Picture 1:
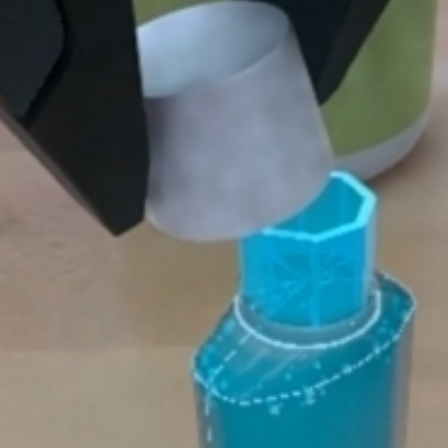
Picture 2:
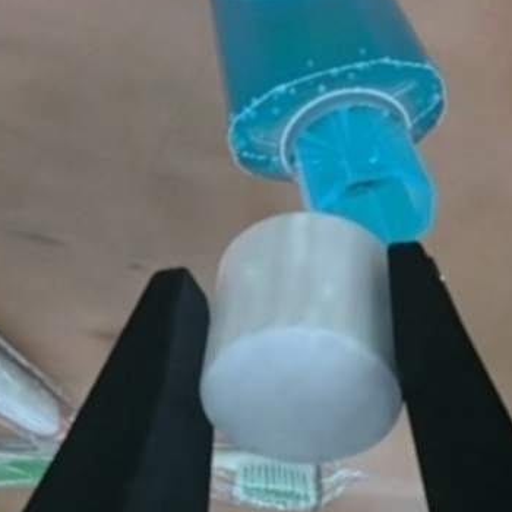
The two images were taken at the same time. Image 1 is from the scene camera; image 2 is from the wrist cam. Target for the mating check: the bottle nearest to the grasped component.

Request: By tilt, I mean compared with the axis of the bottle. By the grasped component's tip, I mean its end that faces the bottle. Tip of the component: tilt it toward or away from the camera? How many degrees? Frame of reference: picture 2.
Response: Toward, 8°
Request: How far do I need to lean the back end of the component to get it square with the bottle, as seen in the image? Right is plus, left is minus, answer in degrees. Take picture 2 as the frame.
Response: 11°
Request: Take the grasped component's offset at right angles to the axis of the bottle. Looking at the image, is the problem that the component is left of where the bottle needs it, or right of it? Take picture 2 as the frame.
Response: It's left of it.
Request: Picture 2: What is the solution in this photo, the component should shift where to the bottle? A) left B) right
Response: B
